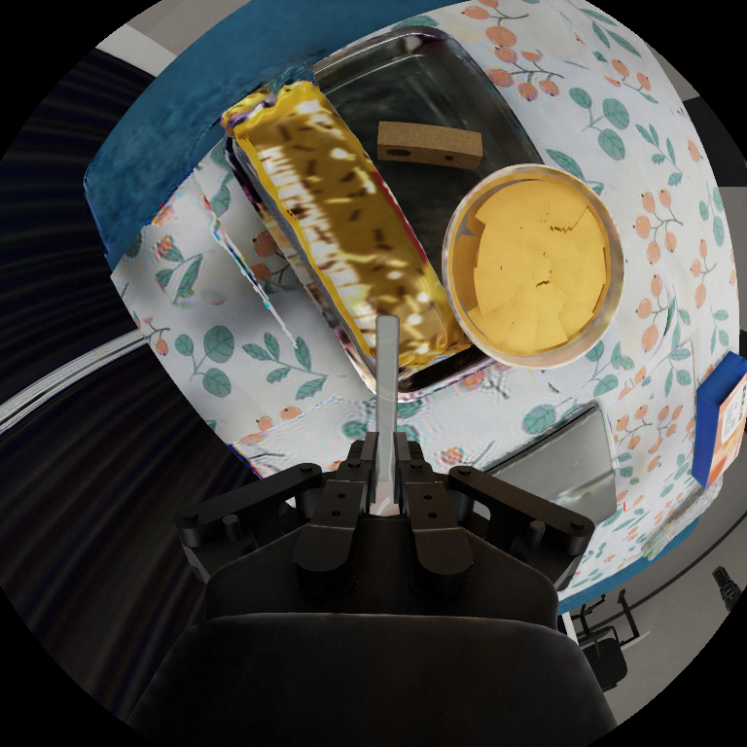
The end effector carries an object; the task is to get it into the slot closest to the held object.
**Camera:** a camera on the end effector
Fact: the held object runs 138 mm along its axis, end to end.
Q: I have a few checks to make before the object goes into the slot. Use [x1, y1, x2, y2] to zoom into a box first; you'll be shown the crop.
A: [150, 90, 580, 520]
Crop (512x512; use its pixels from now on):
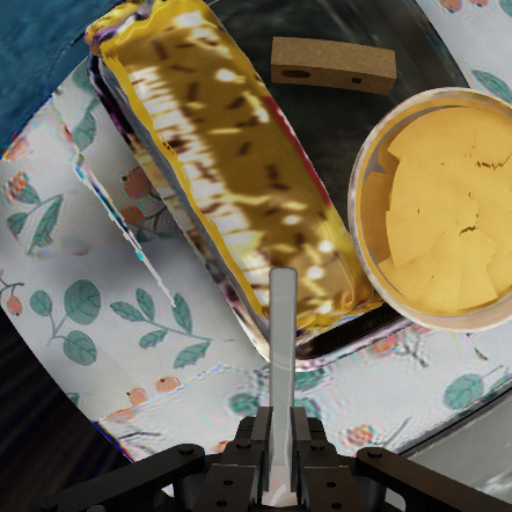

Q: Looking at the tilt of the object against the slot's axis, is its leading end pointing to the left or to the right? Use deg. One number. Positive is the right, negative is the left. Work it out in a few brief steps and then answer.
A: Leading end at [283, 267]
50 mm back along its center line: [282, 384]
If it were straight, that would be at [274, 383]
The difference has a component of 7.5 px to the right
At about 2.32 px/mm, that's 7.5 / 2.32 = 3.2 mm
Its tail end leans asin(3.2 / 50) = 4° that way, so its leading end points to the left
Answer: -4

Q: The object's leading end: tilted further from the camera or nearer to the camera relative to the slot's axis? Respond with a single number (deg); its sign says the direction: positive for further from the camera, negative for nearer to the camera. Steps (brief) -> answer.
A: If it were straight, the object would be seen about 85° from end-on
It's seen about 84° from end-on
Its tail end leans 85 - 84 = 1° nearer to the camera, so its leading end points further from the camera
Answer: 1

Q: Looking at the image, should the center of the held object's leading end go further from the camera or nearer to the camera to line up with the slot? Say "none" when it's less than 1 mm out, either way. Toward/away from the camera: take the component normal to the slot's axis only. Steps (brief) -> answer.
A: Leading end at [283, 267], slot at [295, 74]
Gap along the axis ≈ 100.6 mm
Pushed straight in, it lands at [296, 67]
Its miss has a component of 6.1 px nearer to the camera
Scale that way ≈ 1.12 px/mm
Offset = 6.1 / 1.12 = 5.4 mm
Answer: further
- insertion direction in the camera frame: [0.07, -0.99, -0.11]
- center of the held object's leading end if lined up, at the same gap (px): [283, 268]
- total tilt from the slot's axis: 4°
